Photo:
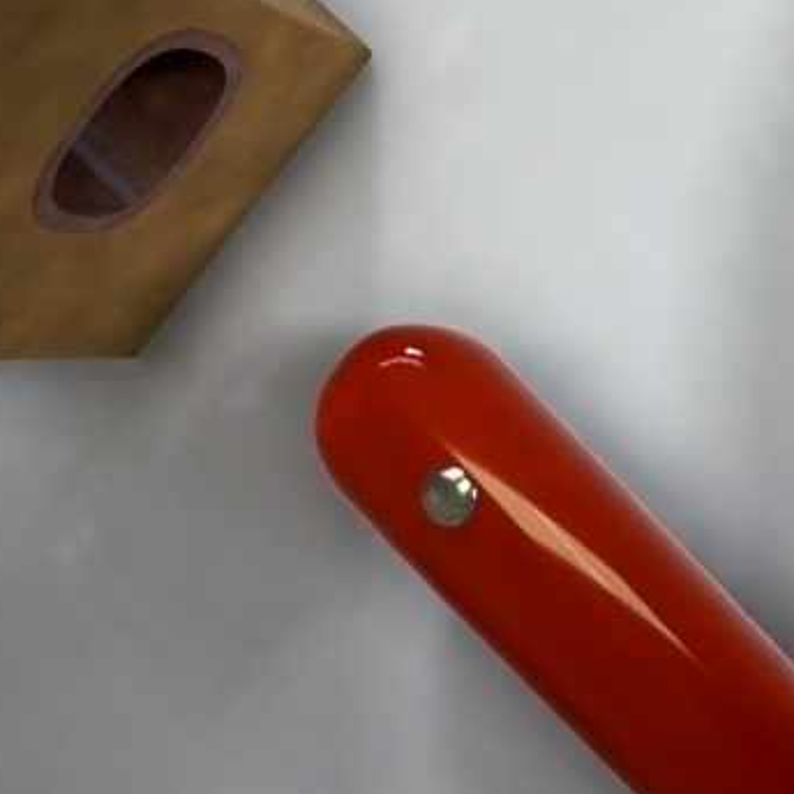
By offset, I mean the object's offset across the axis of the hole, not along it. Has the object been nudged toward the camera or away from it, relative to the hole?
Away from it
